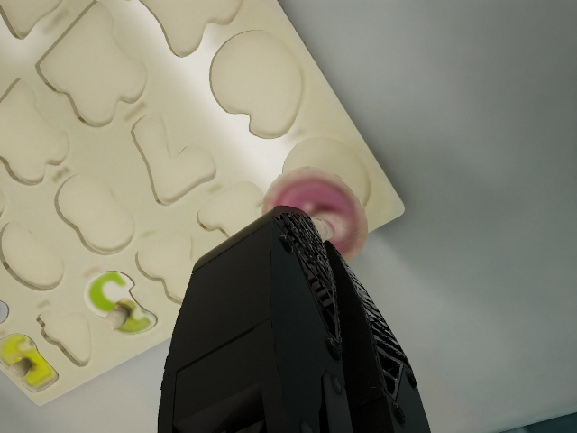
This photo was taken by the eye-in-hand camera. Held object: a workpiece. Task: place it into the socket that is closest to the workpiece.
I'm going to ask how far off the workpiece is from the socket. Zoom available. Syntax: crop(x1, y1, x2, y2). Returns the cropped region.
crop(210, 100, 420, 310)
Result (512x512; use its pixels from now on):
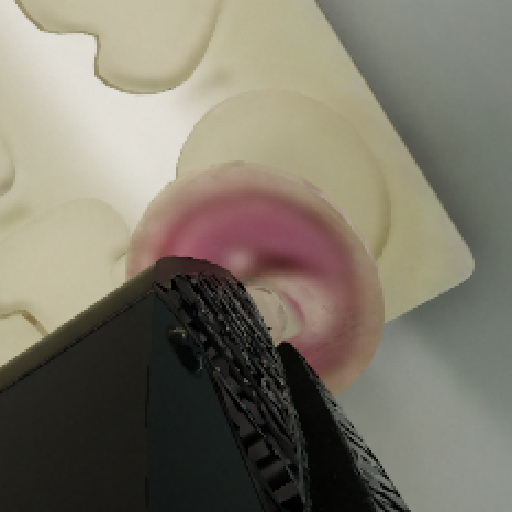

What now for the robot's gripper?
Tilt the workpiece's back end 2 degrees to the left and 4 degrees nearer to the camera, pivoting on its leading end. Shift the workpiece 3.7 mm nearer to the camera. Then push it straight in.

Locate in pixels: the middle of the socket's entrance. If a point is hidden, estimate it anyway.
[282, 203]

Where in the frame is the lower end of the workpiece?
[258, 286]

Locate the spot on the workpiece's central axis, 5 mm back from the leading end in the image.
[255, 300]

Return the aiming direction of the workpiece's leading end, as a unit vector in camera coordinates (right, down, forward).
[0.15, -0.44, 0.89]

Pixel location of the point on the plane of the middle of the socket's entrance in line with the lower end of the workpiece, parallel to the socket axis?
[276, 220]
